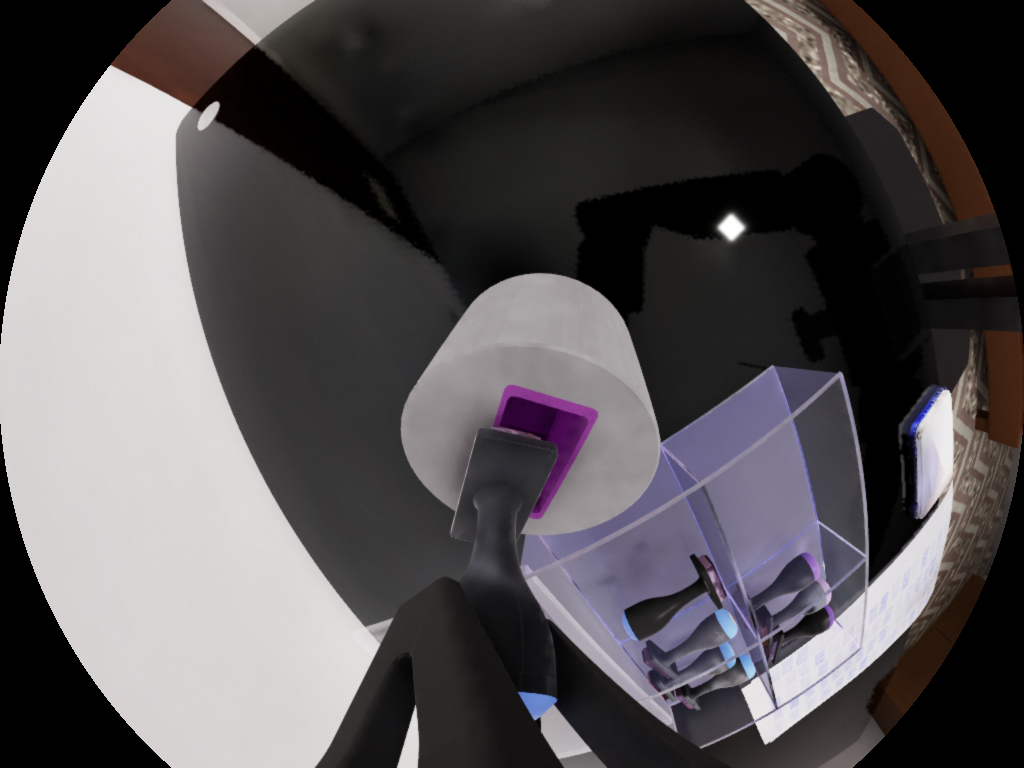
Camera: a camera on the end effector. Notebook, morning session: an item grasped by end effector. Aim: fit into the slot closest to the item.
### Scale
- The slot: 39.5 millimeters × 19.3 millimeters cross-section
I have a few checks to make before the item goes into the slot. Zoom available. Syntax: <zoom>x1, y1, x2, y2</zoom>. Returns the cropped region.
<zoom>240, 300, 620, 680</zoom>
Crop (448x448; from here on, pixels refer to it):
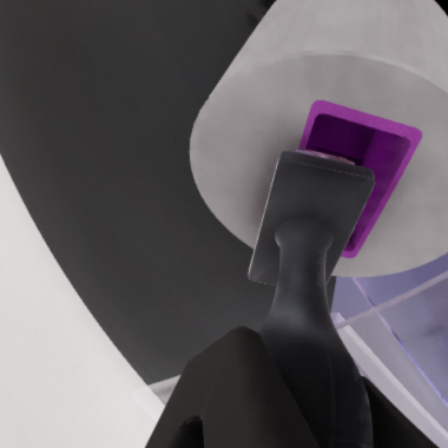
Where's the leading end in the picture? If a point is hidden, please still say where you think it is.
[305, 209]
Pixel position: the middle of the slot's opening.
[337, 193]
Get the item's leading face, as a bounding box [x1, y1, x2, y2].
[264, 144, 355, 259]
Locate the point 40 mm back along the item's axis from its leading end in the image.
[296, 378]
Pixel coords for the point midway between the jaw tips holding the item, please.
[281, 371]
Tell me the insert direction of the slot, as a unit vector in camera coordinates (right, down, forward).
[0.15, -0.54, 0.83]
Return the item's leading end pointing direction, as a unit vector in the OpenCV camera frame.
[0.01, -0.49, 0.87]
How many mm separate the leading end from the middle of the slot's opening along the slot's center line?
2.5 mm
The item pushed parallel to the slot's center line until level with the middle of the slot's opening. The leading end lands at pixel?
[307, 201]
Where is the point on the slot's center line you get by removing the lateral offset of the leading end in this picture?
[336, 201]
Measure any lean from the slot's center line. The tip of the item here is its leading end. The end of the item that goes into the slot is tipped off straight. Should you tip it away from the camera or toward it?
toward
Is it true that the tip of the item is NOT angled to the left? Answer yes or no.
no
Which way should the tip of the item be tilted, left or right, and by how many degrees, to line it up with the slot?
Right, 7 degrees
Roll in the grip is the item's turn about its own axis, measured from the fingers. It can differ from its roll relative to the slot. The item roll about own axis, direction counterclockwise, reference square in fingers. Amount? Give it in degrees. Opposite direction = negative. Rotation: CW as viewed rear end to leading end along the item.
+30
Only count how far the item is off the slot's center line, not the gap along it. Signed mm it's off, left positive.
6.2 mm
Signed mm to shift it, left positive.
-6.2 mm
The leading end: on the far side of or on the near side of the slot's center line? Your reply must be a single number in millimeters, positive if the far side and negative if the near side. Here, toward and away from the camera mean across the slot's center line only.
+4.6
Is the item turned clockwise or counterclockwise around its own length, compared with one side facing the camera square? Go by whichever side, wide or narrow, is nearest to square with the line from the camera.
Clockwise
